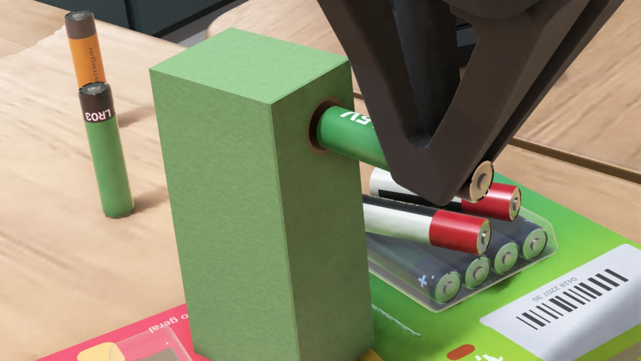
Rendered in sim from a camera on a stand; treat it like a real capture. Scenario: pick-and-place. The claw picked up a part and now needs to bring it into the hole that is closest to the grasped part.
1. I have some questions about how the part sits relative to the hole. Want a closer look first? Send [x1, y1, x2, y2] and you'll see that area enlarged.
[290, 60, 390, 160]
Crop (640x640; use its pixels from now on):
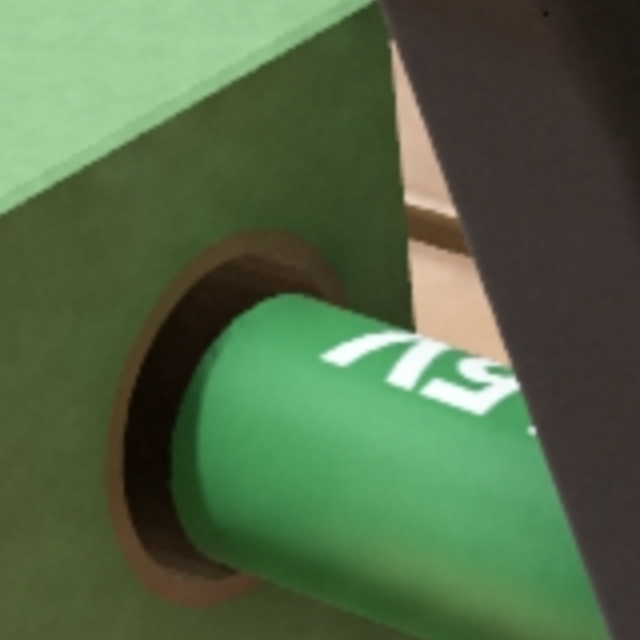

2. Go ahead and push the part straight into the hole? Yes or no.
No. Tilt the part's rear end 2.7° up in the image and 2.5° toward the camera, pivoting on its leading end. Then slide it straight in.
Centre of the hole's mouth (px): [232, 418]
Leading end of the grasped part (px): [249, 424]
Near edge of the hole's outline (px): [132, 388]
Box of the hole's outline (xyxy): [122, 252, 340, 582]
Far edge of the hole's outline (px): [329, 447]
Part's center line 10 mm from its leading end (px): [462, 501]
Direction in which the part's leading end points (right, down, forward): [-0.77, -0.30, 0.56]

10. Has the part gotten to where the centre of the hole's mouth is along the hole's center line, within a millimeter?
Yes
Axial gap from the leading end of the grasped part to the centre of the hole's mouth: 0.5 mm
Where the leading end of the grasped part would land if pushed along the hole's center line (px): [239, 421]
